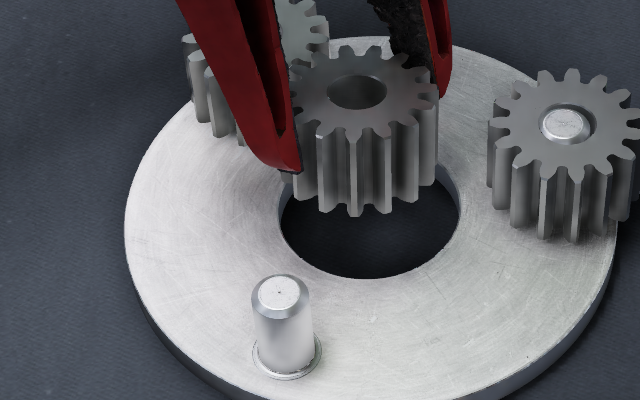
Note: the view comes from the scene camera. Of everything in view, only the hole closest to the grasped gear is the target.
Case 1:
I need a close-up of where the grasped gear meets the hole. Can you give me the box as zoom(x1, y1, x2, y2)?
zoom(180, 0, 490, 310)
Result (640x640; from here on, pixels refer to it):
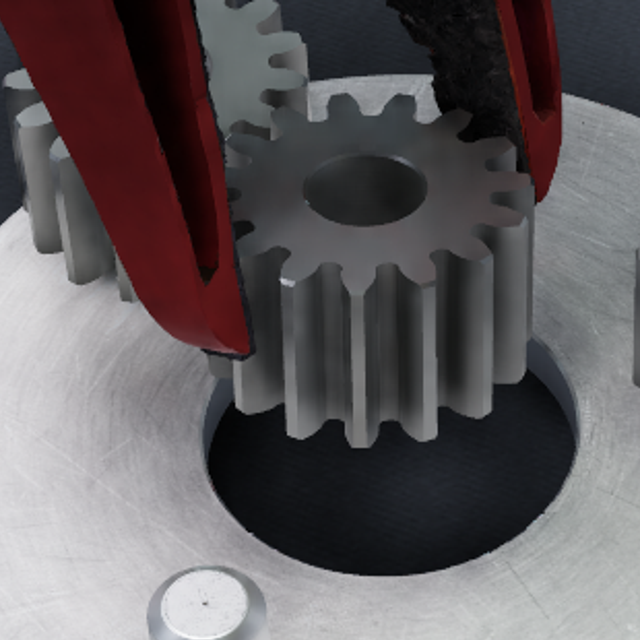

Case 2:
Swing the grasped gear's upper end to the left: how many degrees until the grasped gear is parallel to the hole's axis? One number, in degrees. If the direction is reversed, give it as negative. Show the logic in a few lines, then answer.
Bottom at (368, 343)
20 mm back along its center line: (365, 221)
If it were straight, that would be at (361, 237)
The difference has a component of 5.0 px to the right
At about 7.93 px/mm, that's 5.0 / 7.93 = 0.6 mm
Its upper end leans asin(0.6 / 20) = 2° that way, so its bottom points to the left
Answer: 2

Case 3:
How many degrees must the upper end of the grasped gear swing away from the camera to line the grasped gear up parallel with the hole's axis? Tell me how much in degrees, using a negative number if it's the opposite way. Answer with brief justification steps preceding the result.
If it were straight, the grasped gear would be seen about 42° from end-on
It's seen about 51° from end-on
Its upper end leans 51 - 42 = 9° further from the camera, so its bottom points nearer to the camera
Answer: -9

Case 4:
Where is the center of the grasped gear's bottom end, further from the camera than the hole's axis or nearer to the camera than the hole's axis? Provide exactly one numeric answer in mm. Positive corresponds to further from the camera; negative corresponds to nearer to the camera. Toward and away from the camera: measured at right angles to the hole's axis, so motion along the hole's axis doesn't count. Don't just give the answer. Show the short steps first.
Bottom at (368, 343), hole at (389, 426)
Gap along the axis ≈ 20.5 mm
Pushed straight in, it lands at (374, 445)
Its miss has a component of 18.0 px nearer to the camera
Scale that way ≈ 5.64 px/mm
Offset = 18.0 / 5.64 = 3.2 mm
Answer: -3.2
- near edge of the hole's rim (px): (398, 574)
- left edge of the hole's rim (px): (201, 437)
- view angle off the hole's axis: 41°
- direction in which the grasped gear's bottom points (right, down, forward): [0.03, 0.76, 0.65]
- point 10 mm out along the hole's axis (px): (386, 377)
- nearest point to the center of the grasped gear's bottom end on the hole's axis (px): (383, 324)
